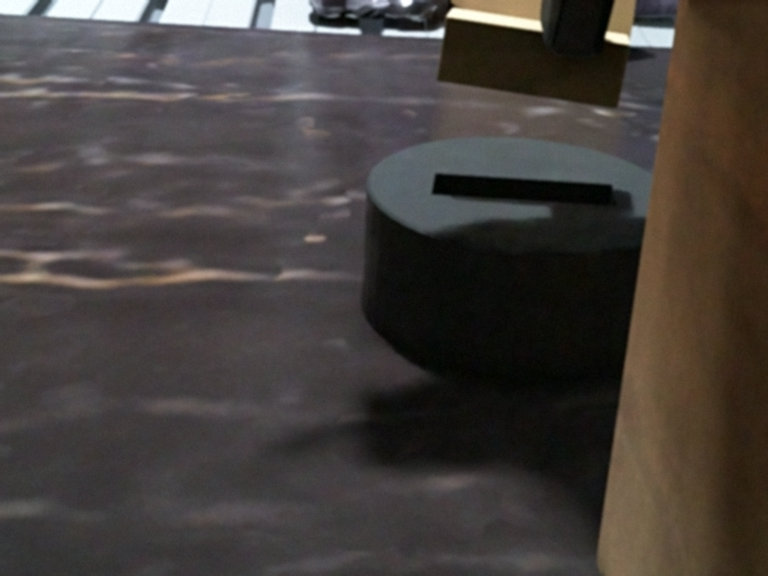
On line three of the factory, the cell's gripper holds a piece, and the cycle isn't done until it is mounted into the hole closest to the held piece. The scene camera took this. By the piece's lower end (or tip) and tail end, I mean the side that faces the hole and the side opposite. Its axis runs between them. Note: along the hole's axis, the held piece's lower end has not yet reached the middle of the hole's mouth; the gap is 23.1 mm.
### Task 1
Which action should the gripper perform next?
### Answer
Tilt the piece's tail end 4° to the left and 6° toward the viewer, pivoting on its lower end. Twist it 3° anticlockwise, as seen from its tail end. Move the piece 1 mm to the right and 3 mm toward the viewer. Then guide it straight in.
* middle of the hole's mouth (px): (523, 189)
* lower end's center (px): (527, 89)
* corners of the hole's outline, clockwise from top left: (431, 172), (612, 184), (619, 206), (431, 194)
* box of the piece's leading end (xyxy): [437, 70, 619, 109]
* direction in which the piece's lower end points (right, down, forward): [-0.14, 0.93, 0.34]
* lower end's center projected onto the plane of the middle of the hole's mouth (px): (517, 183)
